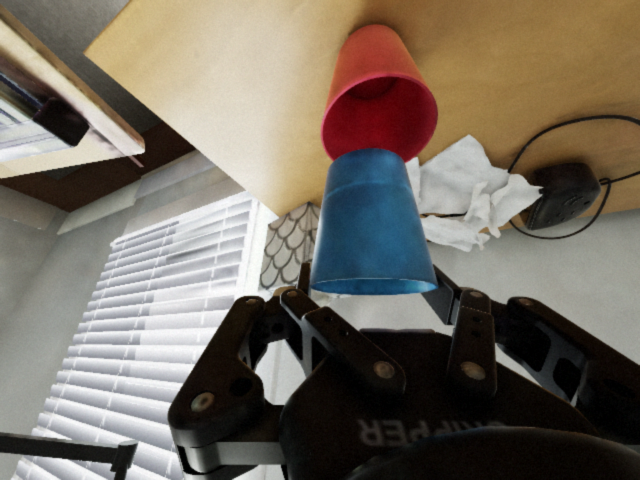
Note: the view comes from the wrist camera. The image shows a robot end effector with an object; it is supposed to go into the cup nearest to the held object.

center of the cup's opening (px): [376, 134]
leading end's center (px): [365, 174]
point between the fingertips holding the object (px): [363, 270]
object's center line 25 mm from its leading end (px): [366, 204]
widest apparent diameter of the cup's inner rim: 117 px
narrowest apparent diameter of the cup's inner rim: 91 px
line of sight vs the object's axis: 56 degrees
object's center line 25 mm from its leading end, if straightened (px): [367, 201]
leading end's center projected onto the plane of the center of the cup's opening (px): [364, 158]
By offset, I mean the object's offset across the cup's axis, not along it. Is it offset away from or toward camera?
Away
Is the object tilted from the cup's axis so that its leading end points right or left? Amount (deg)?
1 degree right
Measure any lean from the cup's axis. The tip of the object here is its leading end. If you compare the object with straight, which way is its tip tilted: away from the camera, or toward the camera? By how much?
Toward the camera, 8 degrees
